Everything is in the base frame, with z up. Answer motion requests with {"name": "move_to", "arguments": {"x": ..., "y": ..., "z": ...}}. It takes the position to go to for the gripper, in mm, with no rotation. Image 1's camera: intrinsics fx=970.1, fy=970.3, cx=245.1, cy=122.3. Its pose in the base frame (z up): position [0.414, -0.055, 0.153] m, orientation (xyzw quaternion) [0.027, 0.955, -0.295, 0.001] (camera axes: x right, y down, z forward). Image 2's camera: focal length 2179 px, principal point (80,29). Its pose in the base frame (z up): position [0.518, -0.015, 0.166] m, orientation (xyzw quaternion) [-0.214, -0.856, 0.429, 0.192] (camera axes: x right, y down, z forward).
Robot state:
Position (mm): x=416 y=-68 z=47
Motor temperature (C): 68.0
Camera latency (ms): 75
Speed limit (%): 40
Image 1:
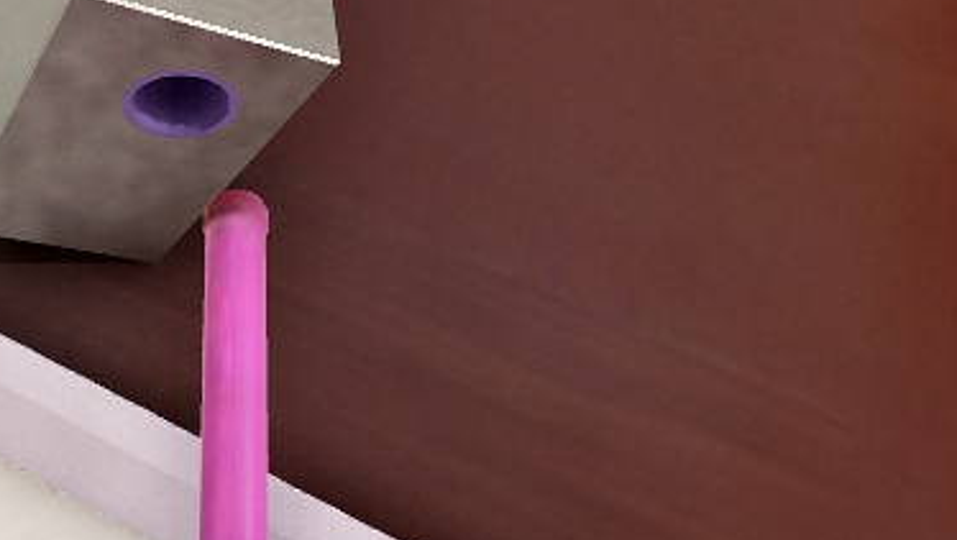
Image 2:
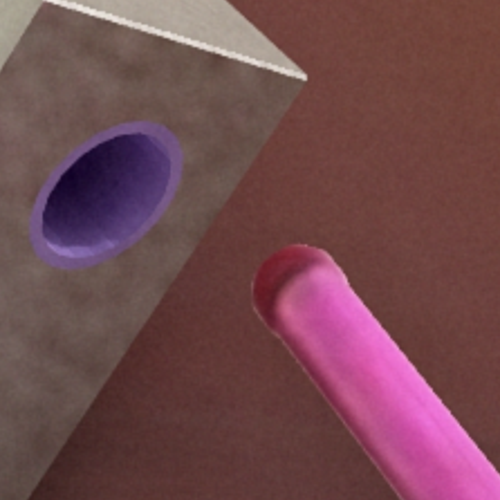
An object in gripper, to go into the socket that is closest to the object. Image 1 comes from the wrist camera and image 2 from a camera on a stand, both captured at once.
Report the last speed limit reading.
40%
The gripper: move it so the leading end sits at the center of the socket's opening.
{"name": "move_to", "arguments": {"x": 423, "y": -84, "z": 45}}
